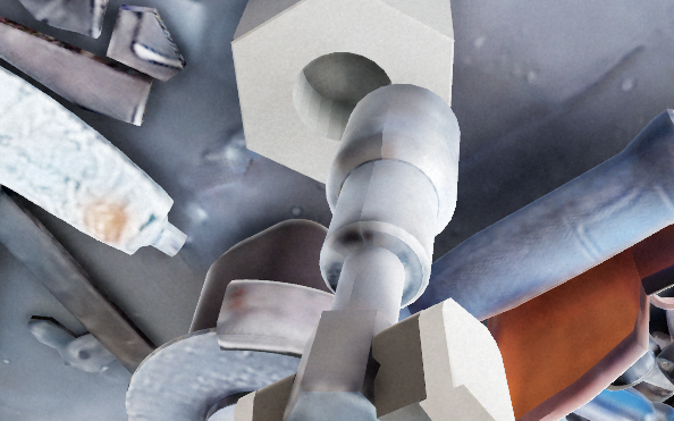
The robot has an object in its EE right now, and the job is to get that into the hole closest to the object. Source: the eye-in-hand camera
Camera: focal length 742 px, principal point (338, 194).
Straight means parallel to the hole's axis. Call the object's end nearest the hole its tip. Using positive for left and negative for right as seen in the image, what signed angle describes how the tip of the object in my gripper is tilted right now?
-6°
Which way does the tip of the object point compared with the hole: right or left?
Right
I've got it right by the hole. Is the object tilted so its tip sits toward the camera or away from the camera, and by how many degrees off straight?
Tip away from the camera, 7°
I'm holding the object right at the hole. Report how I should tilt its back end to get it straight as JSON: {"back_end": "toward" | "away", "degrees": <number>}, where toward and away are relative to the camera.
{"back_end": "away", "degrees": 7}
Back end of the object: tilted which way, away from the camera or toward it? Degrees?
Toward the camera, 7°
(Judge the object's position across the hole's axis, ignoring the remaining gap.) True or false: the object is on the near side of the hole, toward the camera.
True
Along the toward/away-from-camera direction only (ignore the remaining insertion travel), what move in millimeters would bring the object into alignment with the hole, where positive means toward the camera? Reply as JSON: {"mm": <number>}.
{"mm": -5.9}
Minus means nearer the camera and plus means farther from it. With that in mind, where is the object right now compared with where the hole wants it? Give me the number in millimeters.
-5.9 mm
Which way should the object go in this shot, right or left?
It should go left.
